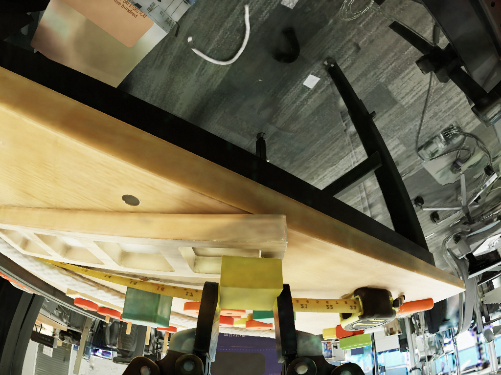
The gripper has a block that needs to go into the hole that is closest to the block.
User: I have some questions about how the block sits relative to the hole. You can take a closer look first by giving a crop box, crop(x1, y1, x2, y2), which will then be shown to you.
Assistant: crop(110, 130, 350, 370)
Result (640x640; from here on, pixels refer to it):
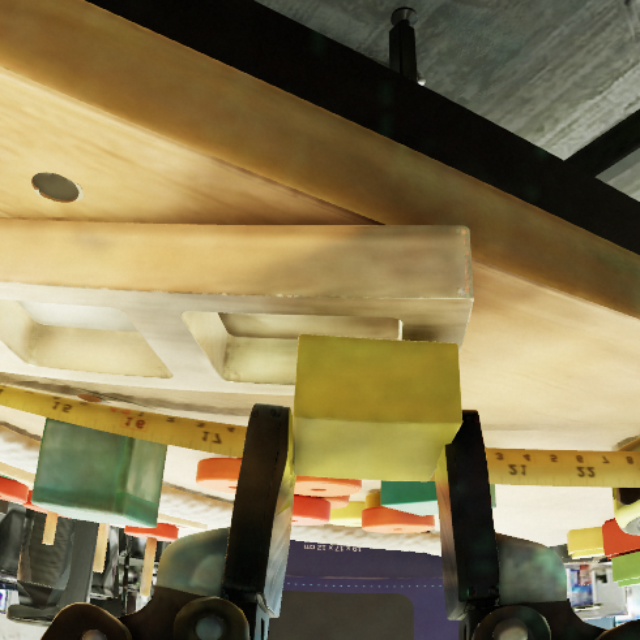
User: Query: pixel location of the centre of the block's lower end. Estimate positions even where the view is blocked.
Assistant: [370, 377]
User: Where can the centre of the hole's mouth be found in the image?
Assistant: [300, 353]
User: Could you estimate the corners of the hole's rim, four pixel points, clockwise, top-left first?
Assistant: [178, 309], [402, 314], [399, 386], [222, 382]
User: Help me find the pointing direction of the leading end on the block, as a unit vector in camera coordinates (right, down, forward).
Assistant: [0.01, -0.70, 0.71]
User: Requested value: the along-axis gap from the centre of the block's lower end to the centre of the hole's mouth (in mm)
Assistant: 4.6
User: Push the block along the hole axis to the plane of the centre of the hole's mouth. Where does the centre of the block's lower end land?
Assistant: [370, 356]
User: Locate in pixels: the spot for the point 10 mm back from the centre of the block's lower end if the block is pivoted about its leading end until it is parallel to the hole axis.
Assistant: [369, 426]
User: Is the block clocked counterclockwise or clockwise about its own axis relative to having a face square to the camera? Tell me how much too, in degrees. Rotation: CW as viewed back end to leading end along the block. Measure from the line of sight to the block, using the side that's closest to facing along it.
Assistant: 5° clockwise
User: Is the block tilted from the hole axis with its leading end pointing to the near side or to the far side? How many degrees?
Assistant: 7° to the far side
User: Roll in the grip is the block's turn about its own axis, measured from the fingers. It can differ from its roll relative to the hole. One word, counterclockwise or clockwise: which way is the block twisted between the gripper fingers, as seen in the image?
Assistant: clockwise
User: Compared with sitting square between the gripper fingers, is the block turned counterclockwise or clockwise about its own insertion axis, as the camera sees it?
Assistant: Clockwise
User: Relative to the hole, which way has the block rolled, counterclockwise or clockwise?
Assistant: clockwise
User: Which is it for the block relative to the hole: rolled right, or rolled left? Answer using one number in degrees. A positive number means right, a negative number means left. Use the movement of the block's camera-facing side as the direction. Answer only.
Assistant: 7
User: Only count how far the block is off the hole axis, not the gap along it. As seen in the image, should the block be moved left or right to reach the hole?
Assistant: Left
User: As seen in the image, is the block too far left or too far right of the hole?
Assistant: Too far right
